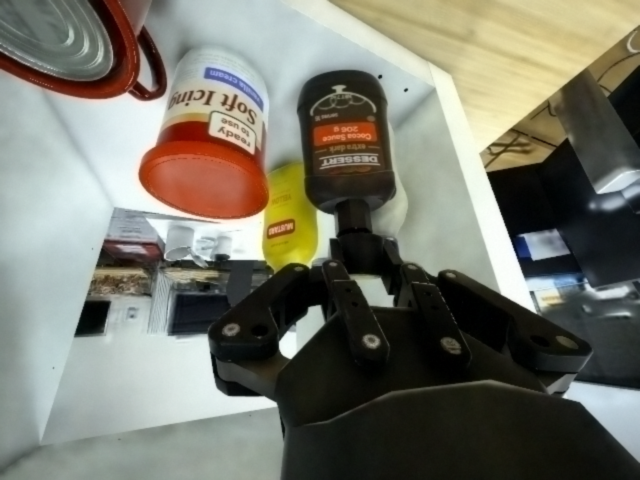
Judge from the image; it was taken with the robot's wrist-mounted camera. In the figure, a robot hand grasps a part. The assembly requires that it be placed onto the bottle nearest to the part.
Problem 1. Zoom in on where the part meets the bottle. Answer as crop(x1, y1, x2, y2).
crop(310, 200, 410, 300)
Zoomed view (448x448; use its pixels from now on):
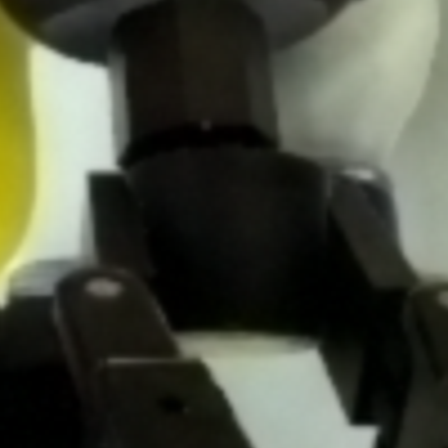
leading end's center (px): (224, 178)
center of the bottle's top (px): (196, 155)
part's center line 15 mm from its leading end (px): (226, 272)
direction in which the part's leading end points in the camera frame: [0.04, -0.96, 0.29]
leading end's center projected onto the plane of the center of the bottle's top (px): (221, 151)

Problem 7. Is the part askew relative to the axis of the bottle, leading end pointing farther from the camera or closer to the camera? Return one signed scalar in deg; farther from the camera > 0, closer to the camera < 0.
-4

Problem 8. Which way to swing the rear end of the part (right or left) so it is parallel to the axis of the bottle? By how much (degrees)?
5° right

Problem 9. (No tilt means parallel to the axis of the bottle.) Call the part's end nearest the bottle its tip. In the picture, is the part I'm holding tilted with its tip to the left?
No
